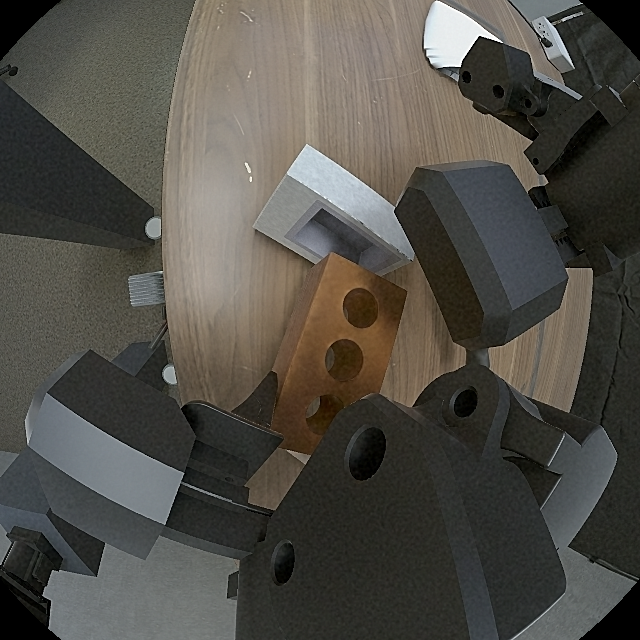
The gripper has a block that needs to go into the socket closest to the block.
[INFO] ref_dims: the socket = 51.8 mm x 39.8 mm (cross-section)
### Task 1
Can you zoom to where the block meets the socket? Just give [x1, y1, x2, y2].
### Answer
[150, 140, 500, 490]
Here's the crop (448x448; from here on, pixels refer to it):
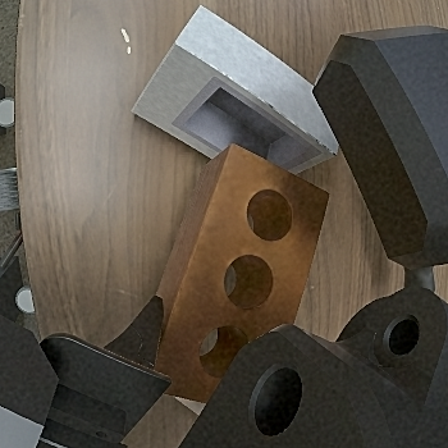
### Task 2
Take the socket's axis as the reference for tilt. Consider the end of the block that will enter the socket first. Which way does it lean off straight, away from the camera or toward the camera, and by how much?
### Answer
Toward the camera, 9°
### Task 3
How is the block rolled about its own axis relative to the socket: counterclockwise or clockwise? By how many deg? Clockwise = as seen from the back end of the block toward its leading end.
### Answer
counterclockwise, 6°
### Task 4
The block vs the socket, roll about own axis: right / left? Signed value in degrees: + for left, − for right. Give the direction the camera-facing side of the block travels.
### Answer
6
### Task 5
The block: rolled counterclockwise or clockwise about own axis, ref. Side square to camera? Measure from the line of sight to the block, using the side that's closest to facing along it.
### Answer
clockwise
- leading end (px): (263, 178)
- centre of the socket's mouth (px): (243, 136)
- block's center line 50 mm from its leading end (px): (229, 283)
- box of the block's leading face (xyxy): [202, 141, 330, 206]
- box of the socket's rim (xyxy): [182, 86, 309, 175]
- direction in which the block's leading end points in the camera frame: [0.32, -0.92, 0.21]
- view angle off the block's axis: 68°
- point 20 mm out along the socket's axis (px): (231, 169)
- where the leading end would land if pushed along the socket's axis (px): (274, 146)
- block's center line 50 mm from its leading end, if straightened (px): (230, 280)
